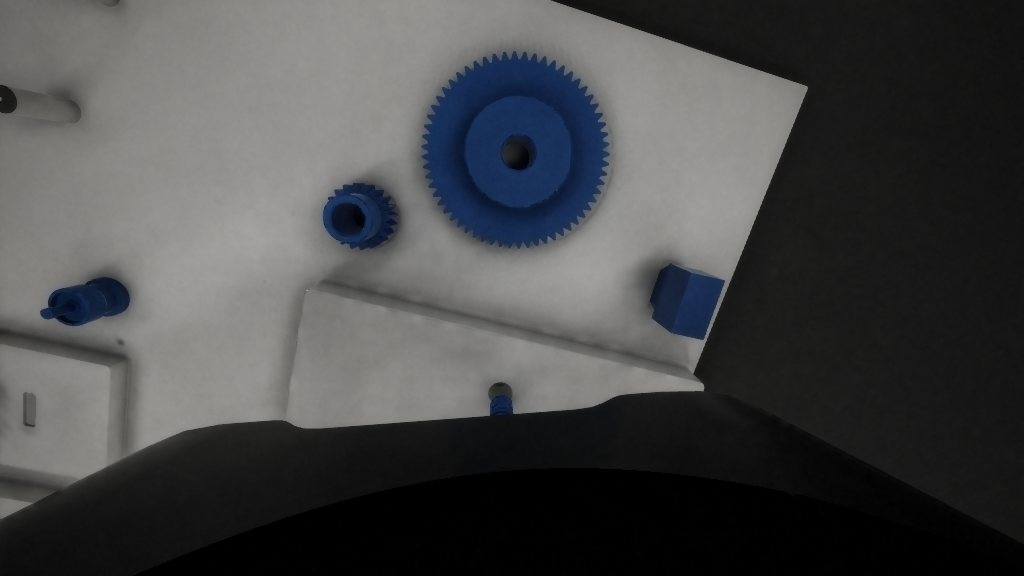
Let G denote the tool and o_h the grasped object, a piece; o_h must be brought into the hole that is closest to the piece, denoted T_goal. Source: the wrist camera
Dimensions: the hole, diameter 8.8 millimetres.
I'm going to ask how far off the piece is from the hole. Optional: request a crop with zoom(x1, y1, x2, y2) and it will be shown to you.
zoom(450, 370, 550, 470)
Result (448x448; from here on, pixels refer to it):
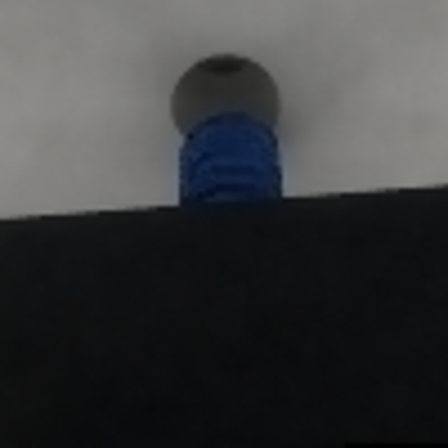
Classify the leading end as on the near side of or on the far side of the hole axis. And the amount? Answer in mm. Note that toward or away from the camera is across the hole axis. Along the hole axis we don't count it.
Far side, 3 mm
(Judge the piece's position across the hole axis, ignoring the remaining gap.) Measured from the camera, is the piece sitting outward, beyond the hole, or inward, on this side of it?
Outward
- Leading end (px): x=229, y=153
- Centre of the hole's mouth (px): x=225, y=105
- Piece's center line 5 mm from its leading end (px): x=230, y=187
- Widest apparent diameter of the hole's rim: 106 px
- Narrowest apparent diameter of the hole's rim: 96 px
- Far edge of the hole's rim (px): x=228, y=154
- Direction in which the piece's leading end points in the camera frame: [-0.04, -0.25, 0.97]
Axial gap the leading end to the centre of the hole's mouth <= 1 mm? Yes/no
No
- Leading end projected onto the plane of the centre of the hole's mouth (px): x=228, y=134
